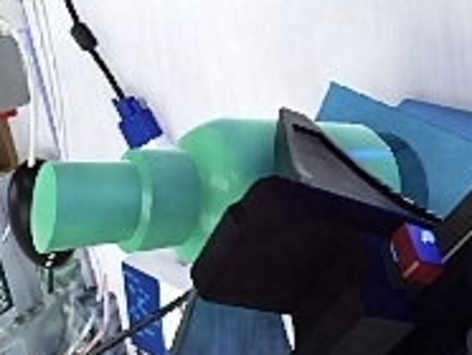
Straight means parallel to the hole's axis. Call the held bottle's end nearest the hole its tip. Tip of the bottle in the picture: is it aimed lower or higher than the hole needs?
higher

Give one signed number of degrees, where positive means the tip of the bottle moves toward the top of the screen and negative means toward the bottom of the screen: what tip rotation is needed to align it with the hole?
-10.9

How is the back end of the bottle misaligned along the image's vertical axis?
Tilted down

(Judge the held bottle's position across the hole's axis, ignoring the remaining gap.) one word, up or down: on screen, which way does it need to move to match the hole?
down

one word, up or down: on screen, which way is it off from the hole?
up

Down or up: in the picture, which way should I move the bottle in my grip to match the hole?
down

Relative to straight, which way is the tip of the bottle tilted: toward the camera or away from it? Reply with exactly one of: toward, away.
toward
